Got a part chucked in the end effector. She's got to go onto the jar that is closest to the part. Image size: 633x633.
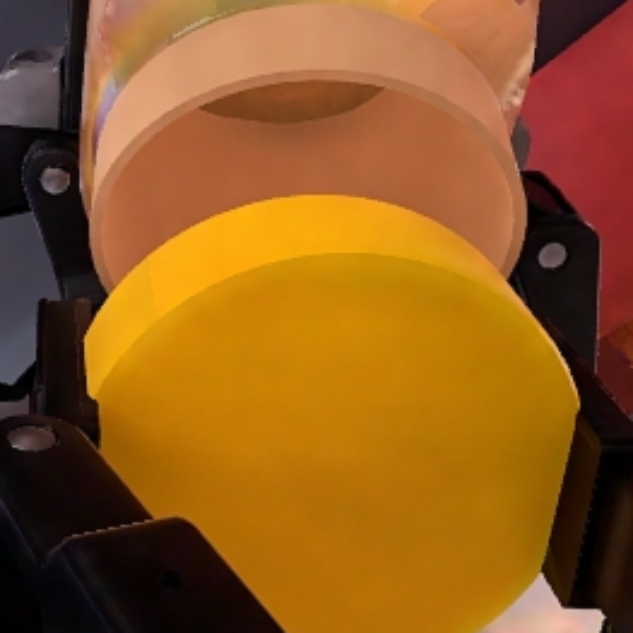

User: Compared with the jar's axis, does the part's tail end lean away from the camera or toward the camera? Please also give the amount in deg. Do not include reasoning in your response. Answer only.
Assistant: toward, 20.0 degrees

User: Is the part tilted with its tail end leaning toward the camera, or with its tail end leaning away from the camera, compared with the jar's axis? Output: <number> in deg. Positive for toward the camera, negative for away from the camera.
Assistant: +20.0

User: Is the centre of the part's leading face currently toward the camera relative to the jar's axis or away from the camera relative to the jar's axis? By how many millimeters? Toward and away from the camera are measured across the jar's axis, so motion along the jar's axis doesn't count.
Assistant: away, 14.7 mm

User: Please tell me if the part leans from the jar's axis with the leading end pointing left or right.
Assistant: left

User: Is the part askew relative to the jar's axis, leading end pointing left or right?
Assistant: left

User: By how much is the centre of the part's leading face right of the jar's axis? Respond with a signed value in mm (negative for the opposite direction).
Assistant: -1.8

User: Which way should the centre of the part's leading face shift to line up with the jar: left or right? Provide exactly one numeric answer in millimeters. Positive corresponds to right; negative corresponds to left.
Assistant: +1.8

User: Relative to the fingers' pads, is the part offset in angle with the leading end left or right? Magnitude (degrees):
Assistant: left, 0.2 degrees
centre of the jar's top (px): (303, 243)
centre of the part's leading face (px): (302, 414)
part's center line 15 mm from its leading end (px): (326, 483)
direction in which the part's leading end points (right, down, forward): [-0.01, -0.39, 0.92]
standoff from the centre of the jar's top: 15.4 mm
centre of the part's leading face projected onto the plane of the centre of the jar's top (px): (295, 322)
